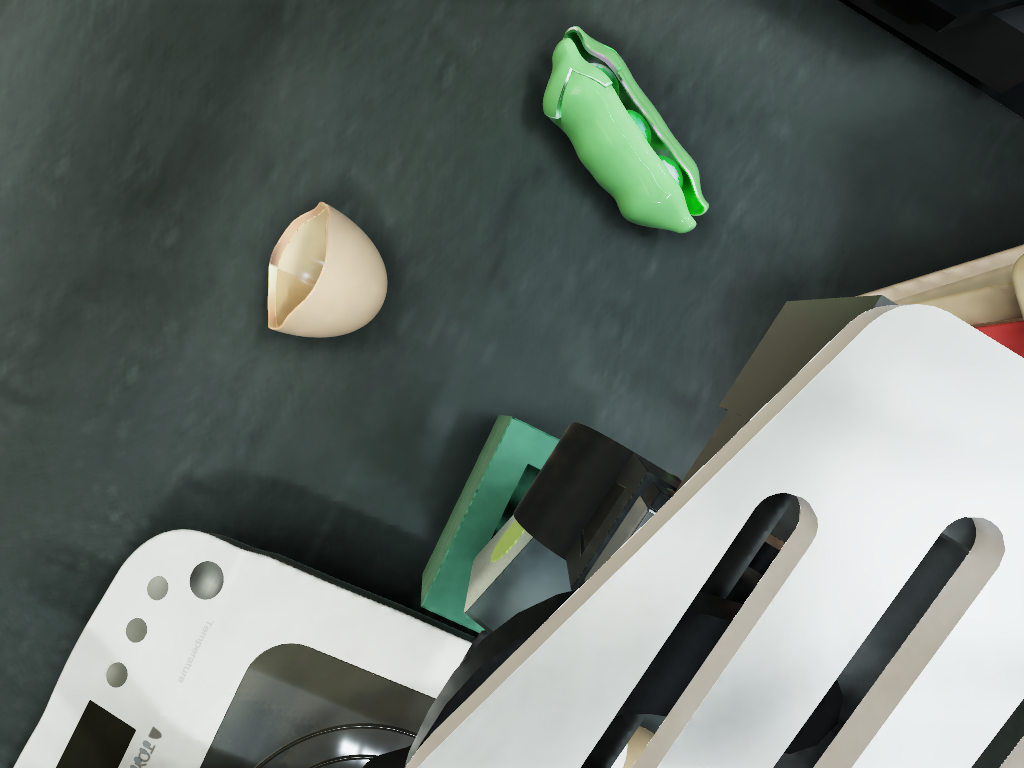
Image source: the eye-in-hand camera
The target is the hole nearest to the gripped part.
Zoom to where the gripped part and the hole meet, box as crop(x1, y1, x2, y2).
crop(420, 440, 660, 680)
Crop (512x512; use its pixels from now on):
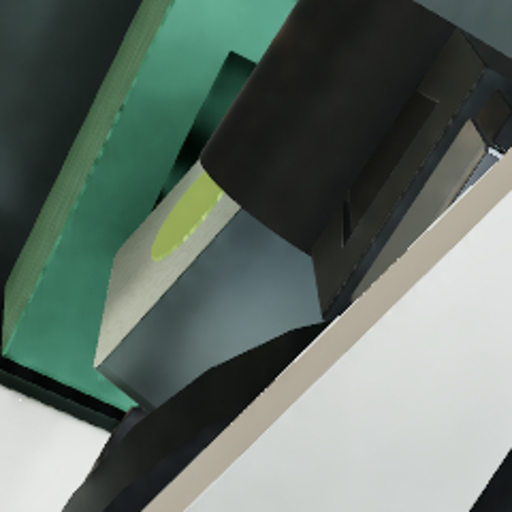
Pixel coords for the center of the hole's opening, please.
[241, 197]
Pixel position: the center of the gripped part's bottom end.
[253, 206]
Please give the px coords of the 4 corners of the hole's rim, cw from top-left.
[228, 49], [362, 113], [254, 346], [117, 283]
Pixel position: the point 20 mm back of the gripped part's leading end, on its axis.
[258, 259]
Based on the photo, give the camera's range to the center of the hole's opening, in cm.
21.2 cm
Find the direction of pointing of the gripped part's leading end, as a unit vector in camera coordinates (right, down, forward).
[0.01, -0.11, 0.99]
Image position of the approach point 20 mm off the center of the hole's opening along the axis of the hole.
[264, 225]
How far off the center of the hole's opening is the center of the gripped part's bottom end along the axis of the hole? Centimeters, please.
Hard to tell when looking along the axis: probably 0.00 to 2.10 cm. A side view would settle it.
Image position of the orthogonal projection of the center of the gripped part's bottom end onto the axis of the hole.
[252, 210]
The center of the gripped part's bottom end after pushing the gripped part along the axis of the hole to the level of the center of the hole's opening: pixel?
[243, 194]
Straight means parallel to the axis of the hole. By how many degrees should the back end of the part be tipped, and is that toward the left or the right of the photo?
8°, toward the right.
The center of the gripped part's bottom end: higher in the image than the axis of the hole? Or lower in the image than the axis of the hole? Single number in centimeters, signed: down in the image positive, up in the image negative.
-0.05
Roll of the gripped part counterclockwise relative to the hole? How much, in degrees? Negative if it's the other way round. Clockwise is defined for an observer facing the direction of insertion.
-14
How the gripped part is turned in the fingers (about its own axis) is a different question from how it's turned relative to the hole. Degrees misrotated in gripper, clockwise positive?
+10°
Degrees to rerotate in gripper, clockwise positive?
-10°
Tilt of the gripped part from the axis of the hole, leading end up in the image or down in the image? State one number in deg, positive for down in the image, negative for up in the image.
-8
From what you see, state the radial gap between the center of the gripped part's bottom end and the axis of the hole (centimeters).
0.06 cm
